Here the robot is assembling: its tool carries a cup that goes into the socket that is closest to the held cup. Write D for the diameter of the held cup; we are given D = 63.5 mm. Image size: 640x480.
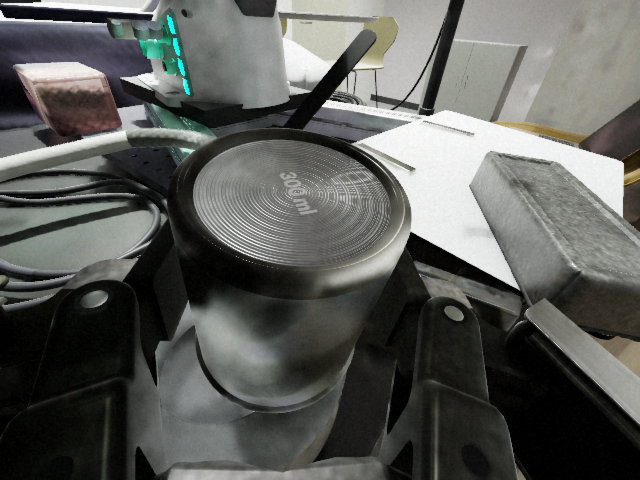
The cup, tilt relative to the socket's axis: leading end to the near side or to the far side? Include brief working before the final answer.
Leading end at (279, 324)
50 mm back along its center line: (289, 242)
If it were straight, that would be at (275, 225)
The difference has a component of 17.3 px to the near side
At about 2.14 px/mm, that's 17.3 / 2.14 = 8.1 mm
Its rear end leans asin(8.1 / 50) = 9° that way, so its leading end points to the far side
Answer: Far side
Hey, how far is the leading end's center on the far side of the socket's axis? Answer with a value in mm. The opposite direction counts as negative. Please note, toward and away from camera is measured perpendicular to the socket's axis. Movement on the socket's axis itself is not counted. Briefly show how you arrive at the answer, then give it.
Leading end at (279, 324), socket at (229, 341)
Gap along the axis ≈ 18.6 mm
Pushed straight in, it lands at (280, 349)
Its miss has a component of 19.6 px to the near side
Scale that way ≈ 1.97 px/mm
Offset = 19.6 / 1.97 = 9.9 mm
Answer: -9.9
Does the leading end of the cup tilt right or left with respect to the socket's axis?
Left
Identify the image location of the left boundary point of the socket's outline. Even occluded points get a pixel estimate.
(147, 359)
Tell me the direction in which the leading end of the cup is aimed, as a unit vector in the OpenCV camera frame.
[-0.16, 0.68, 0.72]
